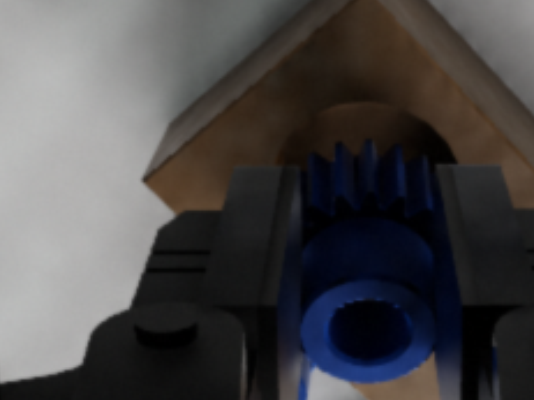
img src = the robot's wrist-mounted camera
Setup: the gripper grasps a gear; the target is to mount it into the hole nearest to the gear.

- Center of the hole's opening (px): (366, 191)

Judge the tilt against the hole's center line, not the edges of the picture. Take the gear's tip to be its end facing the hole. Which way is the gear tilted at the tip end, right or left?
Left

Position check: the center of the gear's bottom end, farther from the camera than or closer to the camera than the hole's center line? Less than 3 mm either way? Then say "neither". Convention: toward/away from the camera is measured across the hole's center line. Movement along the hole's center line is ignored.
neither

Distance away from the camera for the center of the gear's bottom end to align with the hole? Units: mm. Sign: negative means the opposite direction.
-0.5
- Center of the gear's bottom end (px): (364, 217)
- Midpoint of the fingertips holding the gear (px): (367, 277)
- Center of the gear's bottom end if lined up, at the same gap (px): (363, 212)
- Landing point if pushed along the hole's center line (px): (368, 195)
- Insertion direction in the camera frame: [0.08, -0.40, 0.91]
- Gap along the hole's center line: 5.8 mm

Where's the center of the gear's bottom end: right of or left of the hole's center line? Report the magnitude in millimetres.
0.3 mm right
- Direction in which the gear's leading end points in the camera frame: [-0.01, -0.56, 0.83]

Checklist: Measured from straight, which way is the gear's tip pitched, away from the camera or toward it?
The tip is pitched 10° toward the camera.

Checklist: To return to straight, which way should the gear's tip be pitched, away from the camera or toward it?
The tip should be pitched 10° away from the camera.
